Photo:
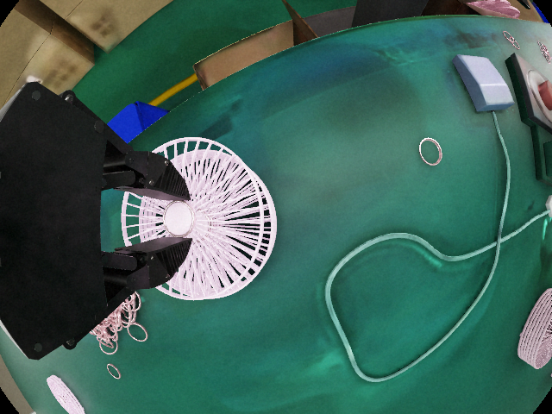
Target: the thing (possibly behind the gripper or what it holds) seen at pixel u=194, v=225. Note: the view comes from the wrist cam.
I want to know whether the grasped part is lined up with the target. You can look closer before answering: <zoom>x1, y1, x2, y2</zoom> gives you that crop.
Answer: <zoom>100, 120, 300, 320</zoom>
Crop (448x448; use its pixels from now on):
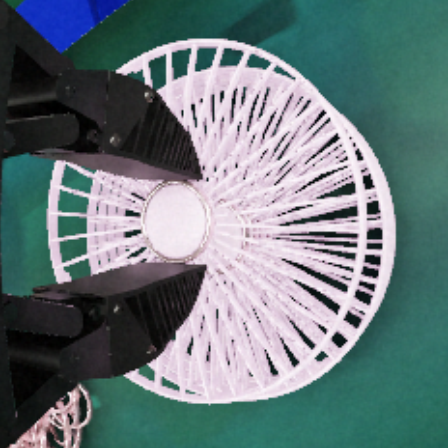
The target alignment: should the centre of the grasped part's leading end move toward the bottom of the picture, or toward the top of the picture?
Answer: Down
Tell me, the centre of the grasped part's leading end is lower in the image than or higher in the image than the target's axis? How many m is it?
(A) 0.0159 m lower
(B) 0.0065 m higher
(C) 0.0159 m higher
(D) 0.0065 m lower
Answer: B
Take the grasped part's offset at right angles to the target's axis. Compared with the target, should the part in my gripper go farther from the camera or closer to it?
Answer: It should go closer to the camera.
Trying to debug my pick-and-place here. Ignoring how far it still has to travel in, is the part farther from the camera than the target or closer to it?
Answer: Farther
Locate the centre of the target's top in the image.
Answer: (211, 236)
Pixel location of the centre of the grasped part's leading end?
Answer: (189, 221)
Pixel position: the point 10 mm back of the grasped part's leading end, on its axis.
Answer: (176, 221)
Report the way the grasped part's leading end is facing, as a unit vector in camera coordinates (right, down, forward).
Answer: [0.10, 0.04, 0.99]
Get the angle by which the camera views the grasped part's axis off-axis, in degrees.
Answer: 28.8
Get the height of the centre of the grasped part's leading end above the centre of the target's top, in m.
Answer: 0.0092
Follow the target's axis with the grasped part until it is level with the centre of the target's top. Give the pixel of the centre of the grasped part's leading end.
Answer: (200, 221)
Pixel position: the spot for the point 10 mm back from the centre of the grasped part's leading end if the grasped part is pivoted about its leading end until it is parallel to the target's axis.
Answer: (176, 222)
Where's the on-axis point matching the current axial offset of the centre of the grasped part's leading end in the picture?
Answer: (201, 237)
